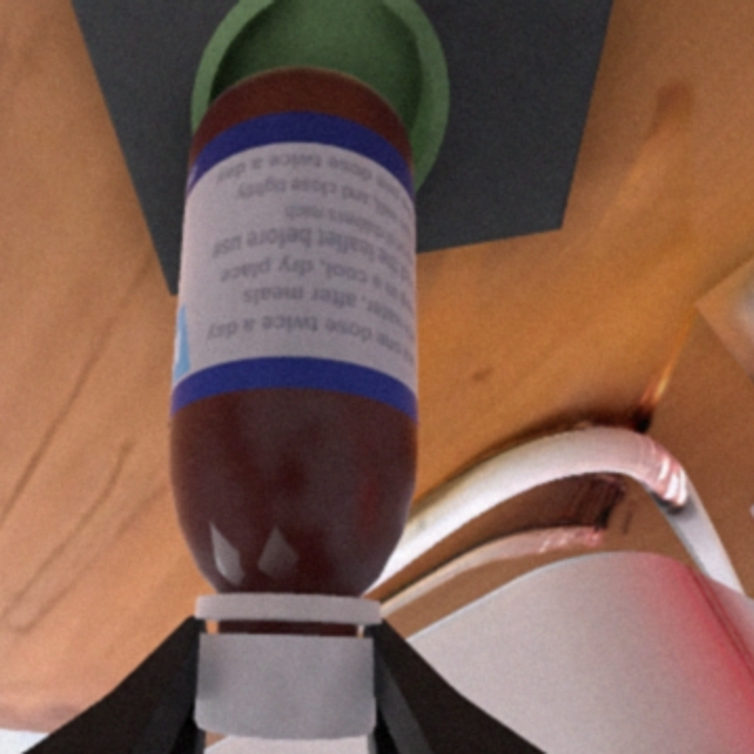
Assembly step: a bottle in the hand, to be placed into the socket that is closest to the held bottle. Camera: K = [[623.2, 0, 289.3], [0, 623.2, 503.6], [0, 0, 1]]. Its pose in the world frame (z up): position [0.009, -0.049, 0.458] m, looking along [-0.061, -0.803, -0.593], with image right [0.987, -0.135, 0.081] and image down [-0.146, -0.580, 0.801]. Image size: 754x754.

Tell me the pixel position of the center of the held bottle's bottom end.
[301, 154]
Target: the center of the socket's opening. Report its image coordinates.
[320, 128]
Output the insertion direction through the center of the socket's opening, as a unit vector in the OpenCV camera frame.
[-0.08, -0.80, 0.59]
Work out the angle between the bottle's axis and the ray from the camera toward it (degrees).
48
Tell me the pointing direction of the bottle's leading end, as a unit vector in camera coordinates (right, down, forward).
[0.03, -0.98, 0.22]
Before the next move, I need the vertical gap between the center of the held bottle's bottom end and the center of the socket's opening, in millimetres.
10.5
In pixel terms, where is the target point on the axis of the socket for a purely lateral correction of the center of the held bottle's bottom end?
[326, 151]
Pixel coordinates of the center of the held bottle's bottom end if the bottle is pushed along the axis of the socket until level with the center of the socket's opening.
[297, 131]
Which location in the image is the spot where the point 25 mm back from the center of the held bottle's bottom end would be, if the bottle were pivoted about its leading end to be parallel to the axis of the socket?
[314, 218]
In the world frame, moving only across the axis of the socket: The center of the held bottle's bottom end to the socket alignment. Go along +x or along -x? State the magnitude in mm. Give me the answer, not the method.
5.1 mm +x
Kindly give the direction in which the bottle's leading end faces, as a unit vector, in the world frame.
[0.16, 0.39, -0.91]
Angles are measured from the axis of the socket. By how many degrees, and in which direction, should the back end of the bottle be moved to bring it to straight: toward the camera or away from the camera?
22°, toward the camera
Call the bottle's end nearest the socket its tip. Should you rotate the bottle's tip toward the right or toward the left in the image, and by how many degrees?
Toward the left, 12°
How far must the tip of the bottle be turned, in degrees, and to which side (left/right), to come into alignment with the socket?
12 degrees, left
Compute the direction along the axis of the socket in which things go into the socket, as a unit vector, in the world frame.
[0.00, 0.00, -1.00]
